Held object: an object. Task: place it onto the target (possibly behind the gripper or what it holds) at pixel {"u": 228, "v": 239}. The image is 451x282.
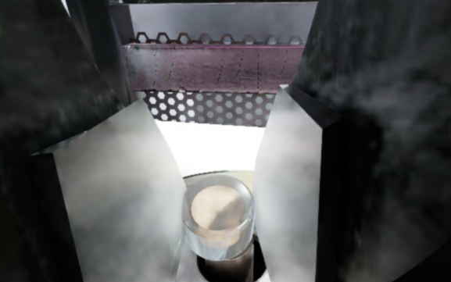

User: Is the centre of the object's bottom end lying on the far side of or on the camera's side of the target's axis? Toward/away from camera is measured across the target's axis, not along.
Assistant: Far side

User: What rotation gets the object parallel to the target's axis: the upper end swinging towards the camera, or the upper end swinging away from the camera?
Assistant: Away

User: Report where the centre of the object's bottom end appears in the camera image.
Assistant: [219, 228]

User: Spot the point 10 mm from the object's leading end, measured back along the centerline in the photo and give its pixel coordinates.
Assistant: [218, 213]

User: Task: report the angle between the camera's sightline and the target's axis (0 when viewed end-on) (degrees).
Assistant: 44

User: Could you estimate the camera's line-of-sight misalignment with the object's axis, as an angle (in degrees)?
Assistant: 29

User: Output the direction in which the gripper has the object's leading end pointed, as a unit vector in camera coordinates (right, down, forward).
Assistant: [-0.03, 0.68, 0.73]

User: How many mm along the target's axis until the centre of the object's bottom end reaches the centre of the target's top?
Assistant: 4 mm

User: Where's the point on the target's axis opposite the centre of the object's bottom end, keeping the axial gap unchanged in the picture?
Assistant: [228, 231]

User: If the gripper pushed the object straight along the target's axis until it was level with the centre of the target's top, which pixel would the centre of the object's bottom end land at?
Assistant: [220, 236]
